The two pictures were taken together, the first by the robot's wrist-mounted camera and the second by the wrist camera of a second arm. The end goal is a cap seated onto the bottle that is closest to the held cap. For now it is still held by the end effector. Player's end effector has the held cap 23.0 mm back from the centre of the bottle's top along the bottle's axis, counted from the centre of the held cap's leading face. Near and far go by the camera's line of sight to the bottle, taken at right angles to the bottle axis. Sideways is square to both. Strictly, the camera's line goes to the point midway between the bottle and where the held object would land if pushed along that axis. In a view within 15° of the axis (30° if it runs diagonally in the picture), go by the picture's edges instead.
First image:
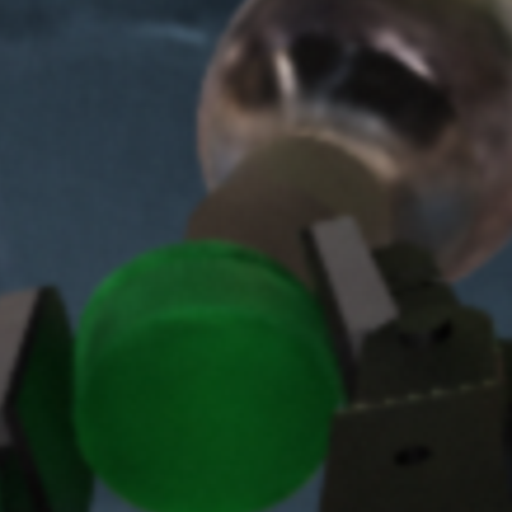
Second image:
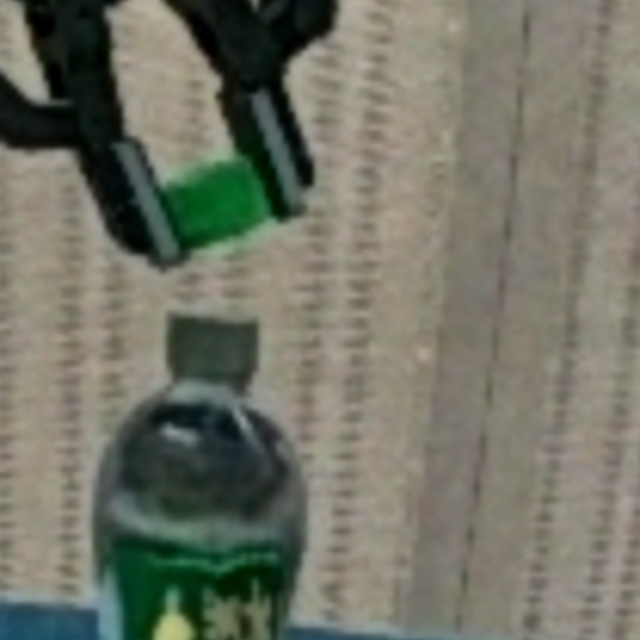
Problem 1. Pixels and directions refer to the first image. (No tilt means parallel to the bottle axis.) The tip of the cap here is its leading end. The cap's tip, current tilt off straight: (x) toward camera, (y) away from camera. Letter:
y
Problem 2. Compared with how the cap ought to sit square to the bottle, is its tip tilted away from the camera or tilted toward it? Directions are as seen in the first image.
Away from the camera
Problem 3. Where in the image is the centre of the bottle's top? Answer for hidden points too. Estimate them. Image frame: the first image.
(270, 263)
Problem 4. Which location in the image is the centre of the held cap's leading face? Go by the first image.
(200, 348)
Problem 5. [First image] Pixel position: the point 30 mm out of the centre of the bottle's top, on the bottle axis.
(180, 378)
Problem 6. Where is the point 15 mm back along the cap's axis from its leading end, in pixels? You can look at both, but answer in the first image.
(207, 413)
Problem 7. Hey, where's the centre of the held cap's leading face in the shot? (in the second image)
(221, 233)
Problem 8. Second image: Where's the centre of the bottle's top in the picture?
(214, 314)
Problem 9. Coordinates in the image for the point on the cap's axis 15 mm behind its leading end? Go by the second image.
(200, 184)
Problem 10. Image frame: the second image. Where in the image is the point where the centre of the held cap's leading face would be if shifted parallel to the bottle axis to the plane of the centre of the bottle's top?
(216, 314)
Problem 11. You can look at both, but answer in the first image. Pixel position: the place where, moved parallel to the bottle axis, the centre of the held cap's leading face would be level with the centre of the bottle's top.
(267, 263)
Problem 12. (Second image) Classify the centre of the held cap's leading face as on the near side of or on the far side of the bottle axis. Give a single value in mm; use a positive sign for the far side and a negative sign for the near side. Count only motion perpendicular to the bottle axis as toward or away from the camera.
0
